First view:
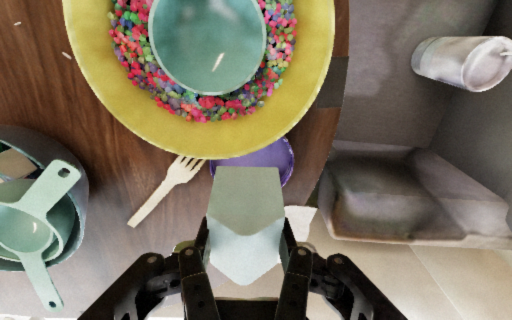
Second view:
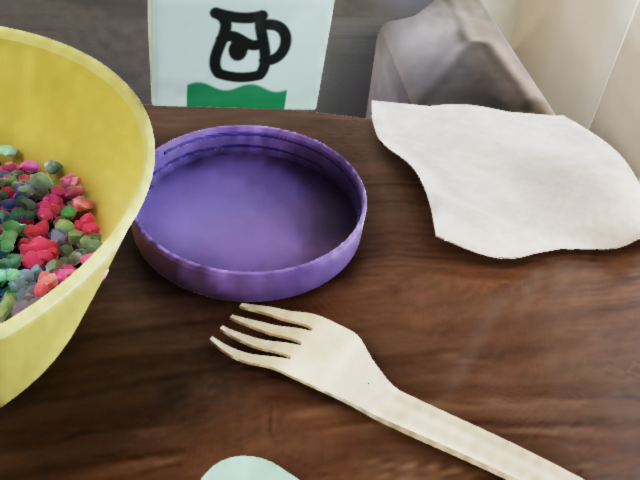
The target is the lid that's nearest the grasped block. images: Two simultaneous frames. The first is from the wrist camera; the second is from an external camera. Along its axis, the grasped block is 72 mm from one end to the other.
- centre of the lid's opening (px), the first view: (251, 165)
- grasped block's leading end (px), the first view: (246, 190)
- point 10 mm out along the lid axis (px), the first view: (252, 170)
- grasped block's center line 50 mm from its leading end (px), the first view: (245, 235)
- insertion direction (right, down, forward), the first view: [-0.04, -0.49, 0.87]
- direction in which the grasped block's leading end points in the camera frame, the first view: [-0.02, -0.54, 0.84]
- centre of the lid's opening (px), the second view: (249, 190)
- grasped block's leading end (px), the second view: (227, 67)
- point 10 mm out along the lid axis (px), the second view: (249, 170)
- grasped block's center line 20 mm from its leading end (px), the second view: (231, 11)
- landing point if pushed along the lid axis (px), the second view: (229, 201)
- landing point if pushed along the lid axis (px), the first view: (246, 158)
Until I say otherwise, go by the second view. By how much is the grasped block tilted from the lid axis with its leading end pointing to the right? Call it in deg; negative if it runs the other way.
-4
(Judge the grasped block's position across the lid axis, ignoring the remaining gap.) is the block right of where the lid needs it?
no
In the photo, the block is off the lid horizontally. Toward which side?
The left side
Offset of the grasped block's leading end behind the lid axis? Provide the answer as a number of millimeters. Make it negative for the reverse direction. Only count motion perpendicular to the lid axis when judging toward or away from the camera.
-7.2
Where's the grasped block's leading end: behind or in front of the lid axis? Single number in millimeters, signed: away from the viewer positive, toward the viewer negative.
-7.2
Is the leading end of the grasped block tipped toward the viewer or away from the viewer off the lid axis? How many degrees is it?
0°
